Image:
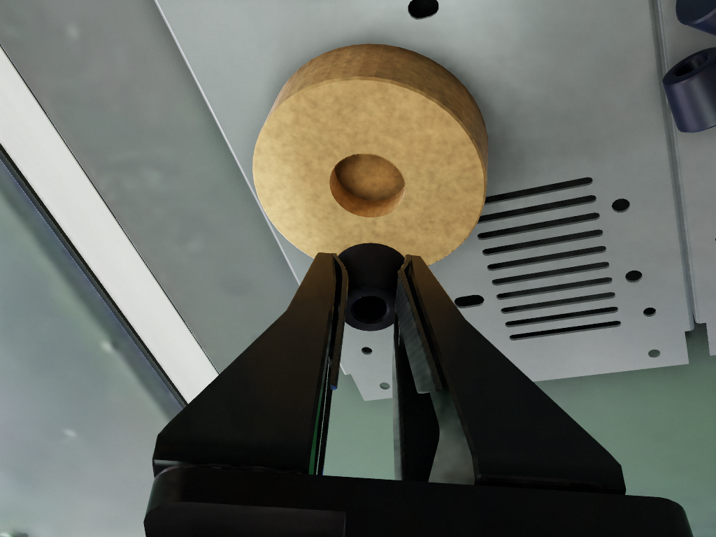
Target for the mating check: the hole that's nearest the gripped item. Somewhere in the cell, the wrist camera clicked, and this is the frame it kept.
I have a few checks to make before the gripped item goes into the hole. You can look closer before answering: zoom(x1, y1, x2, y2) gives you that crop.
zoom(230, 80, 490, 340)
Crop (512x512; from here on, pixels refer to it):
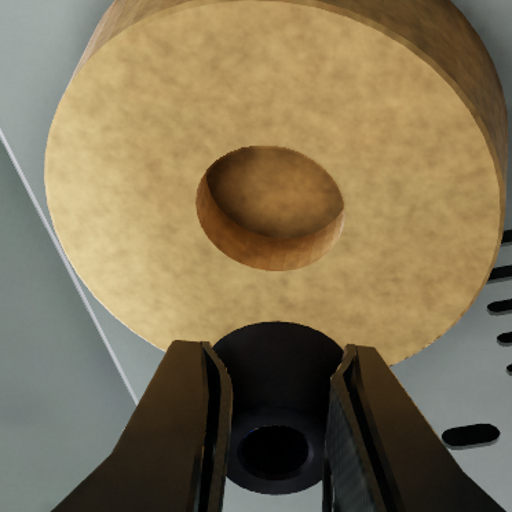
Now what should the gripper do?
Tilt the gripped item's back end 7 degrees left, pivoting on its leading end. Shift the gripped item 5.6 mm left and 4.1 mm towards the camera. Then guide it straight in.
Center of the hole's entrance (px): (269, 210)
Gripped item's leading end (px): (276, 379)
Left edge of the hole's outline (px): (196, 192)
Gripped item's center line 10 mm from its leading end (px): (275, 436)
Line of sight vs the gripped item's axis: 41 degrees
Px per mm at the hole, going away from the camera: 6.3
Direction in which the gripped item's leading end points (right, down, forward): [0.03, -0.65, 0.76]
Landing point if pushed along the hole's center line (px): (305, 244)
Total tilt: 7 degrees
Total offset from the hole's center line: 6.9 mm
